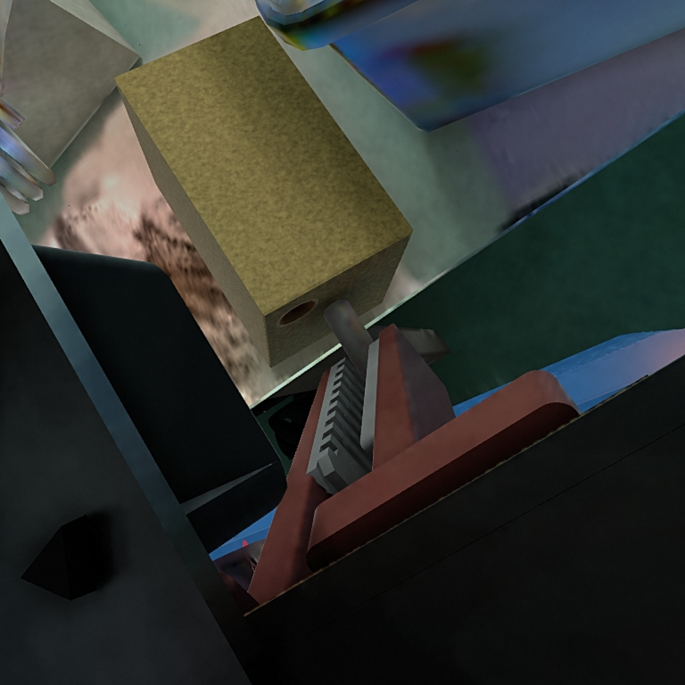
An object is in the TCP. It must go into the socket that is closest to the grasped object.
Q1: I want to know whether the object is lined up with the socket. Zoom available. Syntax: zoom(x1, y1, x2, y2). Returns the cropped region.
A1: zoom(230, 250, 410, 430)
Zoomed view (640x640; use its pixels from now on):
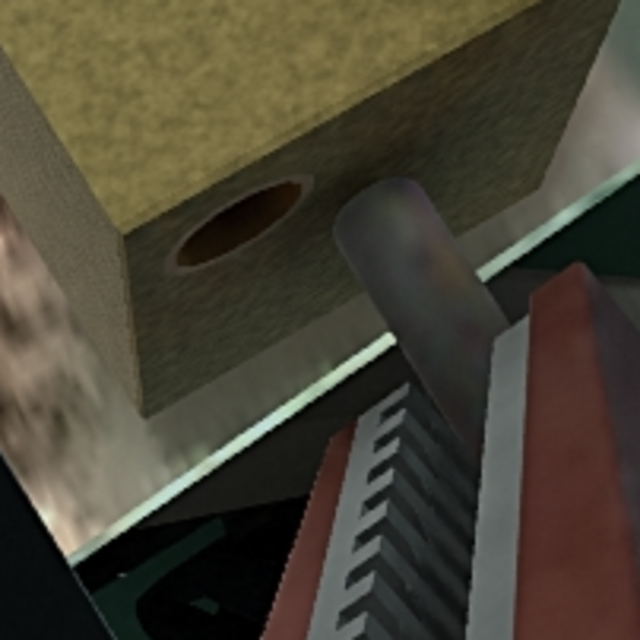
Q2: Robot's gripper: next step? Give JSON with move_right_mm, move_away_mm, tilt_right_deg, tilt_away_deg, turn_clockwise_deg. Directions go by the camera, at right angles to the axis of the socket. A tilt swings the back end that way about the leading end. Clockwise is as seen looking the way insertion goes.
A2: {"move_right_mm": -7.4, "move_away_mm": -7.1, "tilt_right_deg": -1, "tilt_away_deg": 0, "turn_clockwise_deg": 0}
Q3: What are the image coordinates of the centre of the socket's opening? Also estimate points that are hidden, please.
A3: (239, 224)
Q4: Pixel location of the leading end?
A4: (363, 193)
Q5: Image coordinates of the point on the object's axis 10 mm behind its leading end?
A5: (451, 322)
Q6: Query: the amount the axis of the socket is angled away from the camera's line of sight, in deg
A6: 74
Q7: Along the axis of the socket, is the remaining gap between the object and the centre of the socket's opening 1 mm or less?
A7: Yes
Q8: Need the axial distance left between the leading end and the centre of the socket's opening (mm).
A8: 0.7
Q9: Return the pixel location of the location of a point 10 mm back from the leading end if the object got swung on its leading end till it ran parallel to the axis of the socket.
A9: (449, 323)
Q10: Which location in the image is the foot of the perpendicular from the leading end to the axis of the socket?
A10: (245, 234)
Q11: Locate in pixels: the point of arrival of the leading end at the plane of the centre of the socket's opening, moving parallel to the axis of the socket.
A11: (357, 184)
